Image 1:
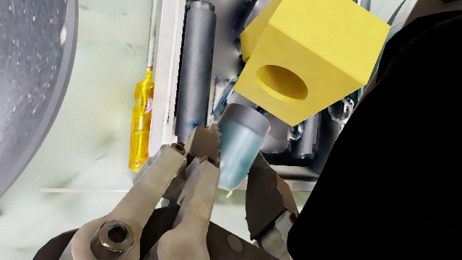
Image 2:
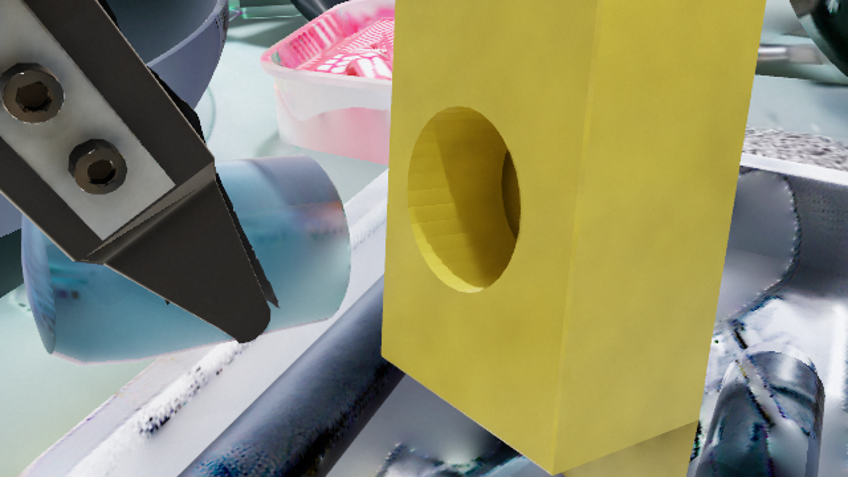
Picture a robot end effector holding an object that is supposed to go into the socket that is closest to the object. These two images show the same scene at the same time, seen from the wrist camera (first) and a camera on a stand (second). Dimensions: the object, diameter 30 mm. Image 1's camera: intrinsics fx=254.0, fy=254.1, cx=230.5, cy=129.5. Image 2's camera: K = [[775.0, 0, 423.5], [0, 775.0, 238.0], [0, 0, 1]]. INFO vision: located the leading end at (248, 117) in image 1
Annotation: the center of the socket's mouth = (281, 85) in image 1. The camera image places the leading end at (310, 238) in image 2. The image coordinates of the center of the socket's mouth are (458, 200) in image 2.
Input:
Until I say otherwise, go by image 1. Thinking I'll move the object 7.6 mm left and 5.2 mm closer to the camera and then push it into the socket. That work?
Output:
No. That move goes the wrong way. Shift the object 7.6 mm right and 5.2 mm closer to the camera. Then push it straight in.
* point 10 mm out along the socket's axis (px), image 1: (274, 97)
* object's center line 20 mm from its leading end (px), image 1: (233, 144)
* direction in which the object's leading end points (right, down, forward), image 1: [0.47, -0.83, 0.29]
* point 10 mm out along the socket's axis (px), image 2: (414, 204)
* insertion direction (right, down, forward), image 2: [0.82, -0.11, 0.56]
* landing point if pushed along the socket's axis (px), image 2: (435, 223)
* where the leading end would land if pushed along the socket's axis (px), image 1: (268, 83)
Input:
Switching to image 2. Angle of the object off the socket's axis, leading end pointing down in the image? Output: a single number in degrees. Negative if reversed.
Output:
-1
